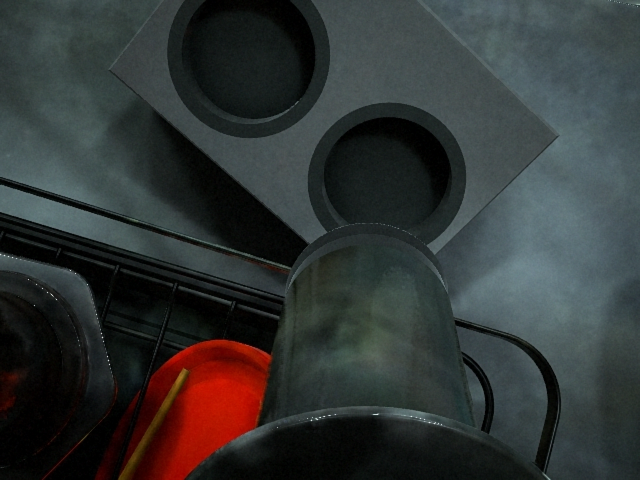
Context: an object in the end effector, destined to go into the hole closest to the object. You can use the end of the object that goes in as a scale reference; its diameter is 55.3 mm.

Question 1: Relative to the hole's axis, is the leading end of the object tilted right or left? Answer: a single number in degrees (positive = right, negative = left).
-1
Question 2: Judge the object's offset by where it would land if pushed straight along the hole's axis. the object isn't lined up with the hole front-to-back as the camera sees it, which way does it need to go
forward, toward the camera
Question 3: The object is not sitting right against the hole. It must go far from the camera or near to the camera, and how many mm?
Near to the camera, by 21.1 mm.
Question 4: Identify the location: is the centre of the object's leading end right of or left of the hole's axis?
left
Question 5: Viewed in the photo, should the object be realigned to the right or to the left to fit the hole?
Right
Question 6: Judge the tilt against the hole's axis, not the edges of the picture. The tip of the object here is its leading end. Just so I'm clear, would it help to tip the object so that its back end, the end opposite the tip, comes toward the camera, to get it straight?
Yes
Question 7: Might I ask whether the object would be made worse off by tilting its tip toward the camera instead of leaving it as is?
Yes
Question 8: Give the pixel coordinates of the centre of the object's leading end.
(365, 297)
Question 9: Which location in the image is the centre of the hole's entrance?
(386, 182)
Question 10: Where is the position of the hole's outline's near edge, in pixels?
(386, 116)
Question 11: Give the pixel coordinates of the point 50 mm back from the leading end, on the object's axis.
(366, 380)
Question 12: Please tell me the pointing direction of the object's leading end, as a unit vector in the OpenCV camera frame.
[0.06, -0.38, 0.92]
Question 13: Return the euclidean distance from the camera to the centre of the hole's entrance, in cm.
31.7 cm
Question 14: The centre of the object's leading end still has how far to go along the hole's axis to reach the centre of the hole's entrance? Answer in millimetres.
Can't tell exactly from nearly end-on: about 58 to 91 mm. A look from the side would help.
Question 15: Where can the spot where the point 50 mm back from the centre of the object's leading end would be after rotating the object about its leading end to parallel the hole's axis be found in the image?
(363, 368)
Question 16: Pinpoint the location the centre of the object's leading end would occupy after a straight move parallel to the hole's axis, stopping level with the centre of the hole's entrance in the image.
(368, 229)
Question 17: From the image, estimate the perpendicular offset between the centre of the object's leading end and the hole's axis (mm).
22.5 mm
